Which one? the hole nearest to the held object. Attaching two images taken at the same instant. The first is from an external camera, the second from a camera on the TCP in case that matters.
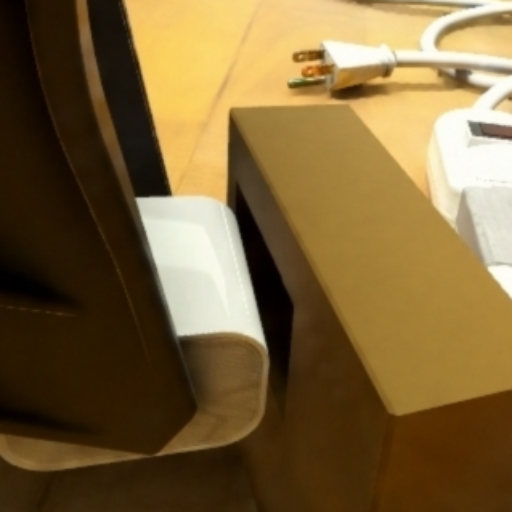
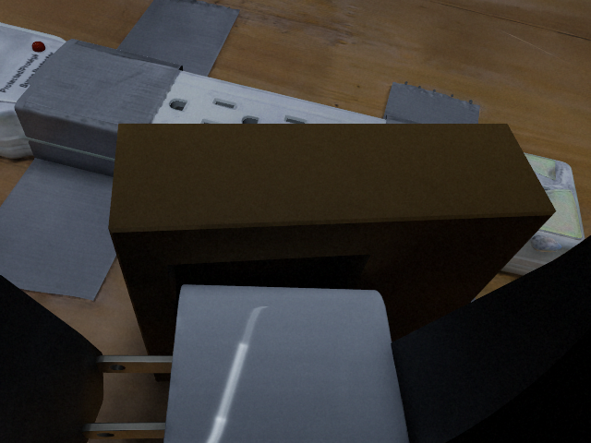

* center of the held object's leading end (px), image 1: (250, 309)
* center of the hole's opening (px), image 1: (258, 293)
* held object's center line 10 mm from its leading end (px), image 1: (196, 313)
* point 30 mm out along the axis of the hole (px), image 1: (92, 317)
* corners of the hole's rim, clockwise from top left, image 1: (236, 179), (294, 304), (284, 422), (233, 286)
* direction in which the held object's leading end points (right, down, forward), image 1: [0.93, -0.03, 0.36]
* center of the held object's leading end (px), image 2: (276, 302)
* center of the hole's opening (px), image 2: (267, 291)
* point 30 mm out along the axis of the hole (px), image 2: (283, 430)
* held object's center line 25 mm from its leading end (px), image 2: (279, 416)
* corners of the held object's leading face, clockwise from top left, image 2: (182, 278), (376, 284), (354, 323), (185, 319)
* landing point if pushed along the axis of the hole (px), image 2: (275, 294)
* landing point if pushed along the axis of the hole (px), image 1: (261, 308)

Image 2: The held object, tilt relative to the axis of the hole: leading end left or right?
right

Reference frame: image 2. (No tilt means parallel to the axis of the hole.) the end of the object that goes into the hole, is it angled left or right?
right

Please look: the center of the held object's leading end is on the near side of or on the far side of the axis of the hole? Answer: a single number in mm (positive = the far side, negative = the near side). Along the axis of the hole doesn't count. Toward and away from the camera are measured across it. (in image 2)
2.2

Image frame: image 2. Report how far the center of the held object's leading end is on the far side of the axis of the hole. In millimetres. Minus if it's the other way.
2.2

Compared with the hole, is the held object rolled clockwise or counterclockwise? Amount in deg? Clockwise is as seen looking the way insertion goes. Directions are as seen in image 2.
clockwise, 0.9°

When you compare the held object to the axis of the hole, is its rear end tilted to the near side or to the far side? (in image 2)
near side

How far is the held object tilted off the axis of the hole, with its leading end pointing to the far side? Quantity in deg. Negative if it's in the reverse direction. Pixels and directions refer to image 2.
1.5

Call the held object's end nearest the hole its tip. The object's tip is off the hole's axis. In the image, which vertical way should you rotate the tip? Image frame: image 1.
Up

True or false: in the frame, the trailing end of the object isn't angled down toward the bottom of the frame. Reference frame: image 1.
True

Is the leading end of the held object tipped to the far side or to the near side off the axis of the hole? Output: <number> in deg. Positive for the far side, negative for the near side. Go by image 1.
-3.8
